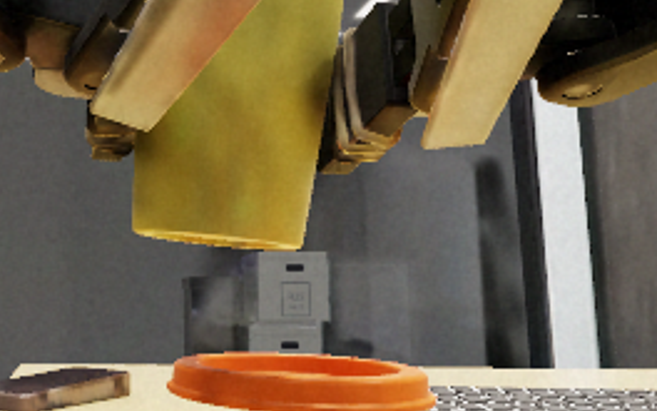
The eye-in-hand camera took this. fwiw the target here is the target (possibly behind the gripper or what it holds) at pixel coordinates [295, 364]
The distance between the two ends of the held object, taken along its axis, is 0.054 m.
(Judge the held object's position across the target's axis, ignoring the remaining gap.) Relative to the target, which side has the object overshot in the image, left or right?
Left

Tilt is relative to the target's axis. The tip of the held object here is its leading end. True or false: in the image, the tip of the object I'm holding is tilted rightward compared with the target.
False
